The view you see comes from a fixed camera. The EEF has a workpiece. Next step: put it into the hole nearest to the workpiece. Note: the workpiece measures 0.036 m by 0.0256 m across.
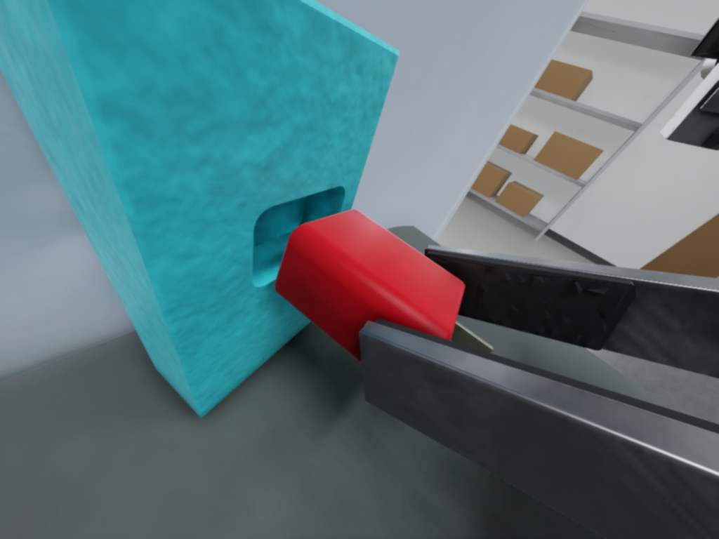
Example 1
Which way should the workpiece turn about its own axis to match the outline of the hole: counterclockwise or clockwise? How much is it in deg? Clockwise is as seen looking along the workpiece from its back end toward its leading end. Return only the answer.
counterclockwise, 7°
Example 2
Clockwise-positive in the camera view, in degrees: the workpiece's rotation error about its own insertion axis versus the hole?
7°
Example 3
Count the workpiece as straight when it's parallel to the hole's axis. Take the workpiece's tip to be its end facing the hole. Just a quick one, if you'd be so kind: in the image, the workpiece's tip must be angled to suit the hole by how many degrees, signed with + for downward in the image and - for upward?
+2°
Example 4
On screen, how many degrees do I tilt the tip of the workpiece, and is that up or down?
2°, down
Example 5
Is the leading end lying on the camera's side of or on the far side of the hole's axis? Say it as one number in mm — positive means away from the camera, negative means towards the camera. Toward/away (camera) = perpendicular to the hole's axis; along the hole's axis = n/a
4.4
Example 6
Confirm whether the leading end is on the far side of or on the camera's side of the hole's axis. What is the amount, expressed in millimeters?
far side, 4.4 mm
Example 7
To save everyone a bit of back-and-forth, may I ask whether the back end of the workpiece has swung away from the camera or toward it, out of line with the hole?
Away
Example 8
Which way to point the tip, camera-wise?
Away from the camera.
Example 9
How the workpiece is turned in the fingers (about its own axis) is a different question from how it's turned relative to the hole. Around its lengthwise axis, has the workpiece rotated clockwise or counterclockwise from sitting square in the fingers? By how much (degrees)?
clockwise, 7°
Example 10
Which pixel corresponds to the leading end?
[317, 245]
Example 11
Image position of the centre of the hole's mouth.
[303, 234]
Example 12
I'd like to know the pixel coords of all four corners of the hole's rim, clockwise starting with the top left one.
[253, 211], [348, 183], [330, 246], [252, 293]
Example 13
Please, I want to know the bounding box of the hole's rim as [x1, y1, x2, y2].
[252, 183, 348, 293]
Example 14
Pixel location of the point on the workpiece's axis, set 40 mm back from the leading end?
[417, 320]
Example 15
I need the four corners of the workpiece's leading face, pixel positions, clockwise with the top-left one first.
[289, 224], [357, 205], [333, 257], [268, 293]
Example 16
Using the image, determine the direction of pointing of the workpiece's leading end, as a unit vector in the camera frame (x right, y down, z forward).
[-0.79, -0.59, 0.20]
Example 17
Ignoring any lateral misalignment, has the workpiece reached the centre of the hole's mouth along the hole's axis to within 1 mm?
no
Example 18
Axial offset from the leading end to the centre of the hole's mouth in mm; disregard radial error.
4.1 mm
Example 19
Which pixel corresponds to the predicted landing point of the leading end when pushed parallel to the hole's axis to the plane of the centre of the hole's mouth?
[308, 239]
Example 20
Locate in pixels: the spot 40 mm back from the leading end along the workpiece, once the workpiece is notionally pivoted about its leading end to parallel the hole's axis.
[420, 316]
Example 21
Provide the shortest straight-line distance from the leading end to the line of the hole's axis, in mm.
4.4 mm
